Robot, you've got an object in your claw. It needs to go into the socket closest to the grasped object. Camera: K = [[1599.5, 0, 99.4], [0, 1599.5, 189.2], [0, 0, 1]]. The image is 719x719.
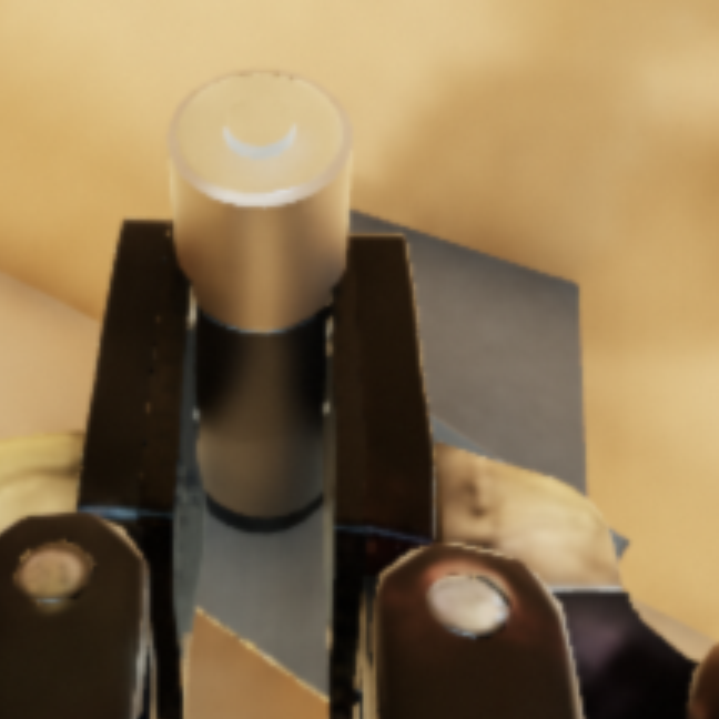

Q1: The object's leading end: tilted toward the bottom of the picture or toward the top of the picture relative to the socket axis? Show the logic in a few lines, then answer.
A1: Leading end at [263, 455]
30 mm back along its center line: [261, 273]
If it were straight, that would be at [258, 405]
The difference has a component of 137.6 px toward the top of the picture
At about 11.89 px/mm, that's 137.6 / 11.89 = 11.6 mm
Its back end leans asin(11.6 / 30) = 23° that way, so its leading end points toward the bottom of the picture
=> down

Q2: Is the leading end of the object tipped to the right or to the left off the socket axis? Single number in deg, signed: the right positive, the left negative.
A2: -1
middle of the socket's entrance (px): [260, 456]
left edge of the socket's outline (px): [184, 457]
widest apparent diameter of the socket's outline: 154 px
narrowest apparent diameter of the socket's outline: 150 px
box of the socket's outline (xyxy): [184, 381, 336, 534]
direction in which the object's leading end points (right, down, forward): [0.08, 0.64, 0.76]

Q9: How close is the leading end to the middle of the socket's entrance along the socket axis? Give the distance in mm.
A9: Hard to tell when looking along the axis: probably 0 to 8 mm. A side view would help.
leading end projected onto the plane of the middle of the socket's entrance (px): [263, 459]
